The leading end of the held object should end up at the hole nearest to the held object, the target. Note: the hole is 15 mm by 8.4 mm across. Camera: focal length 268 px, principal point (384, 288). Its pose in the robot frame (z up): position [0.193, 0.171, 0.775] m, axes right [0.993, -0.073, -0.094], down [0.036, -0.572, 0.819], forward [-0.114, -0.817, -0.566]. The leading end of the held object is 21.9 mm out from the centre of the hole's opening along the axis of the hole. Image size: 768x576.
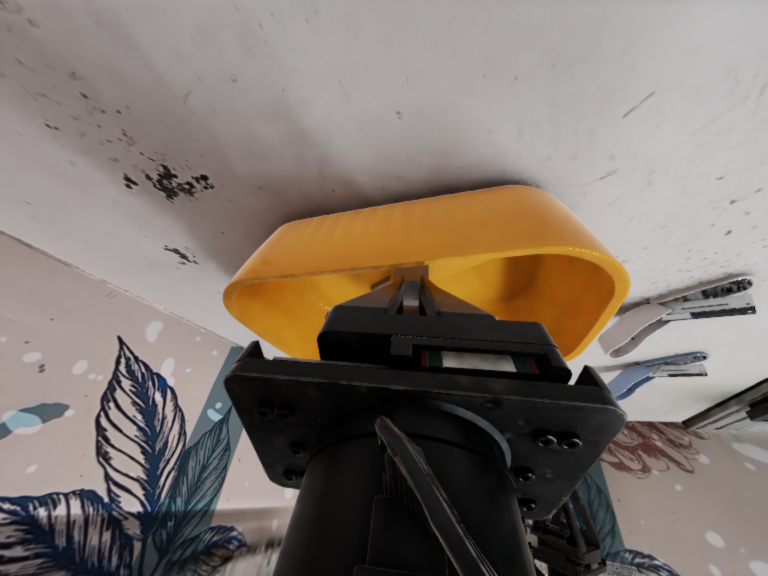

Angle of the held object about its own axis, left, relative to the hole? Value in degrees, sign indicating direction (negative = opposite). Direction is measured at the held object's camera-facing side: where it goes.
-1

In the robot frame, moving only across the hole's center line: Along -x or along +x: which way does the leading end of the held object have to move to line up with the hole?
-x

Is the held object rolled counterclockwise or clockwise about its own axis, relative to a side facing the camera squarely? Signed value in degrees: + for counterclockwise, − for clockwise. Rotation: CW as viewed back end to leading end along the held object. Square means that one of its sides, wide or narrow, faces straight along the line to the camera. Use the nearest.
+2

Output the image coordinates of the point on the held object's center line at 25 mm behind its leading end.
(412, 279)

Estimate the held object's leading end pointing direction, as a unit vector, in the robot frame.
[-0.02, -1.00, 0.01]

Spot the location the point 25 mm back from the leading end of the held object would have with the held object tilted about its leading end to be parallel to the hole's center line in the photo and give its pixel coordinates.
(411, 279)

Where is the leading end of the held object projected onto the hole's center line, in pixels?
(407, 298)

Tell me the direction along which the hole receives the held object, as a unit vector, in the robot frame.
[0.00, -1.00, 0.00]

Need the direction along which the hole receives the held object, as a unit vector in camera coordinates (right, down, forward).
[0.07, 0.57, 0.82]

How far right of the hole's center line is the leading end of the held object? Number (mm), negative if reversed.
+2

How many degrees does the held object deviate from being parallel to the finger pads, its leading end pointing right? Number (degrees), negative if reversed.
0

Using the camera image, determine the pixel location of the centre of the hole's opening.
(407, 314)

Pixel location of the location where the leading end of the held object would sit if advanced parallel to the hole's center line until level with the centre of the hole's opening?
(410, 317)

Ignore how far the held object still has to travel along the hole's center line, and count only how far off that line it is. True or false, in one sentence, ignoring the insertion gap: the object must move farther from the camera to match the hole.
True, it must move farther from the camera.

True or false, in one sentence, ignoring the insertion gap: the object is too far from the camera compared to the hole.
False, it is not too far from the camera.

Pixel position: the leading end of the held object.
(411, 301)

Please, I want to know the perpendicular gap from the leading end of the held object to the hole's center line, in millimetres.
4 mm
